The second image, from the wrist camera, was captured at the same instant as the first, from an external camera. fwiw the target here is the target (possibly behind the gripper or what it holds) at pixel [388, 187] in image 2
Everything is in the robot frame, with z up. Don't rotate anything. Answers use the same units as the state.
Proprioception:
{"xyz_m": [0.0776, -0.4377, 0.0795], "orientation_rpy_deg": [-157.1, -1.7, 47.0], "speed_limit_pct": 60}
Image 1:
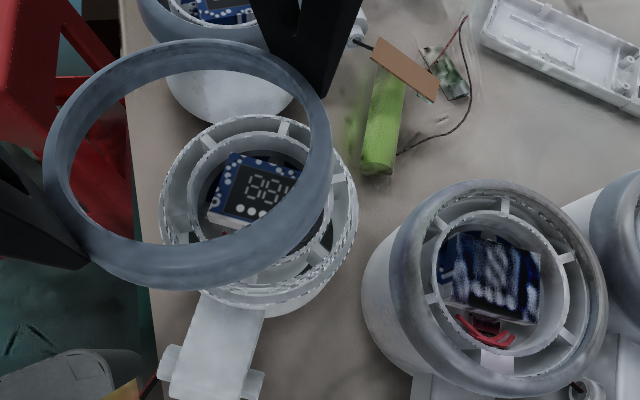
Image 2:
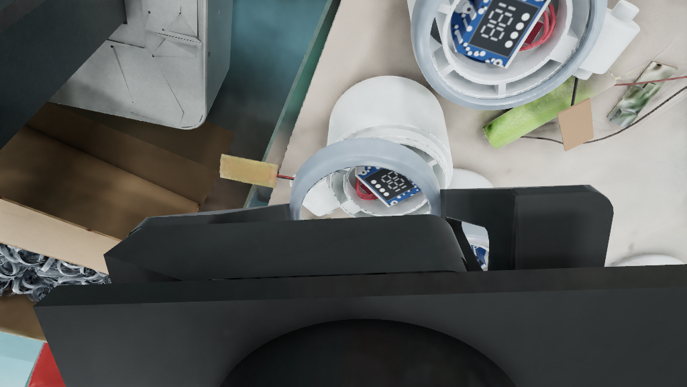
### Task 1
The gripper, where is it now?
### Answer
[0.0776, -0.4377, 0.0795]

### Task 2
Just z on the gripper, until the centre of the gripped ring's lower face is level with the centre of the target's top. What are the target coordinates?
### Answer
[0.0776, -0.4377, 0.0617]
